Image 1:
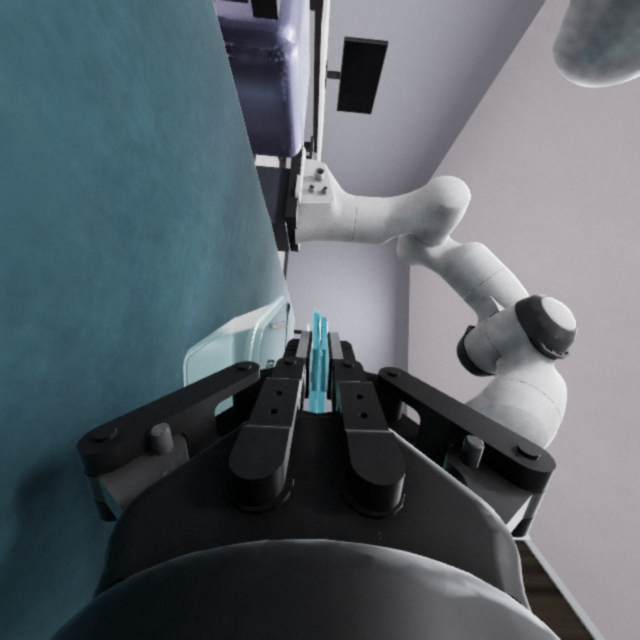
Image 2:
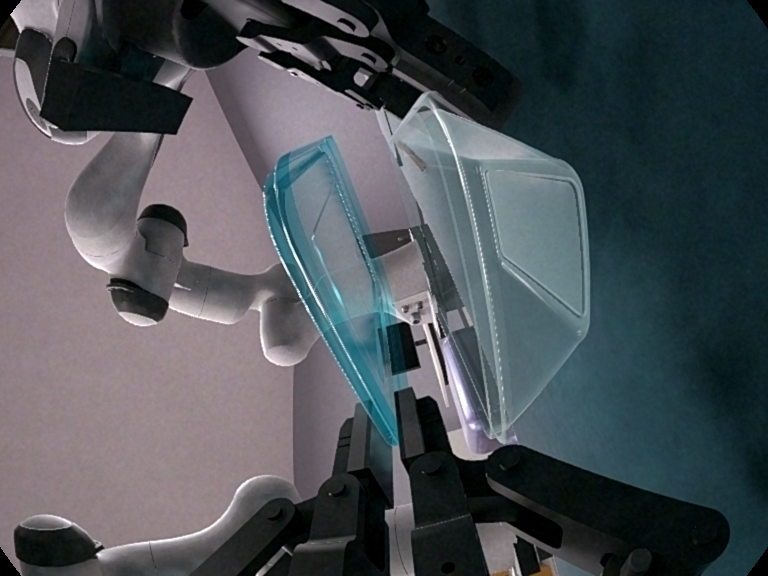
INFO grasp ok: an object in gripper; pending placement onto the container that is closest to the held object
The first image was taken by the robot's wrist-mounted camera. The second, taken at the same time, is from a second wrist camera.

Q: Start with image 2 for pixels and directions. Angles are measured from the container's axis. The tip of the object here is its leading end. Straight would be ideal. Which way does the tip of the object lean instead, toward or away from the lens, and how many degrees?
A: Toward the lens, 2°

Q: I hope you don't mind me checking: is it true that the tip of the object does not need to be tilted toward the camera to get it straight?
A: Yes

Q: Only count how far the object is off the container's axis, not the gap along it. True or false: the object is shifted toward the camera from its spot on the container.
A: False

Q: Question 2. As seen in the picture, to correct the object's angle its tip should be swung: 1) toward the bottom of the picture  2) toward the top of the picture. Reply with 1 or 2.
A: 1

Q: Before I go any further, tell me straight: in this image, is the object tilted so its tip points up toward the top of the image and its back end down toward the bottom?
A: Yes

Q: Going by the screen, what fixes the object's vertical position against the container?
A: Bring it lower

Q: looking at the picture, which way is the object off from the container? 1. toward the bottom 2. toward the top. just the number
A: 2
